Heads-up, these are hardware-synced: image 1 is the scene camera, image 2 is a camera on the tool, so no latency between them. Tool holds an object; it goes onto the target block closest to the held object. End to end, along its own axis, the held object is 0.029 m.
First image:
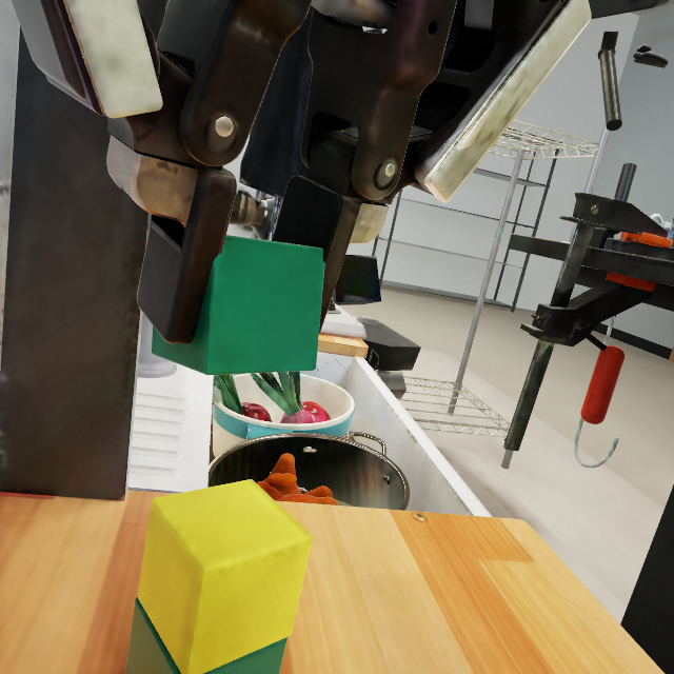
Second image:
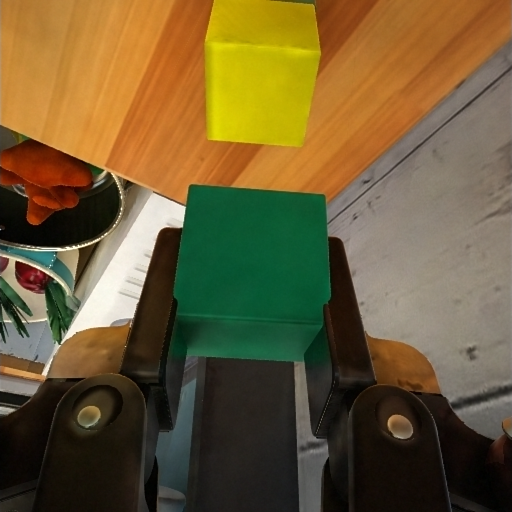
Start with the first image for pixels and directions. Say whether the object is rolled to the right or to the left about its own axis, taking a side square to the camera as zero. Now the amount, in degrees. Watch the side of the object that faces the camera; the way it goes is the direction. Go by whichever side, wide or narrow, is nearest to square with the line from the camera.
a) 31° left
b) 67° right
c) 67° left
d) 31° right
d
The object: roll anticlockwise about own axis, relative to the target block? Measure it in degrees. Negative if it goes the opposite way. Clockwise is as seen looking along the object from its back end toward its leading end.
0
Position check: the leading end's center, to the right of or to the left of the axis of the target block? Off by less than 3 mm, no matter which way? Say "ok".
left
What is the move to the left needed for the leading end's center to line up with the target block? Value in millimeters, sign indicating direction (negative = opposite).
-6
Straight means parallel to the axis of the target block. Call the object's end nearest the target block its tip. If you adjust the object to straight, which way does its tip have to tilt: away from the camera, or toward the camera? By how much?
Away from the camera, 8 degrees
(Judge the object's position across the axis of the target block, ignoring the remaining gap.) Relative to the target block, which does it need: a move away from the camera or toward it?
toward
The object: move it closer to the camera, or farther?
Closer
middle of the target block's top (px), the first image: [232, 516]
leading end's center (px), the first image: [232, 362]
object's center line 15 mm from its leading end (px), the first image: [237, 300]
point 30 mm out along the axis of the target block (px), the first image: [252, 402]
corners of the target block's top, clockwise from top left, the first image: [150, 497], [252, 477], [315, 536], [204, 569]
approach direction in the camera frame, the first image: [-0.20, 0.95, 0.23]
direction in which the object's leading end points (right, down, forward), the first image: [-0.09, 0.99, 0.10]
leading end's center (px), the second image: [253, 224]
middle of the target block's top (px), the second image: [258, 100]
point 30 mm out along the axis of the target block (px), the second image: [255, 173]
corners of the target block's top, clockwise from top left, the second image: [203, 41], [322, 52], [302, 148], [206, 140]
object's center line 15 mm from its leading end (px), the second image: [250, 280]
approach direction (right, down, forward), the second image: [0.03, -0.79, 0.61]
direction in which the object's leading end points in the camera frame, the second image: [0.04, -0.88, 0.46]
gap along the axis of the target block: 36 mm
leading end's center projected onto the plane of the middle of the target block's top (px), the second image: [257, 133]
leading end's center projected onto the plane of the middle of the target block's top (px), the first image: [210, 495]
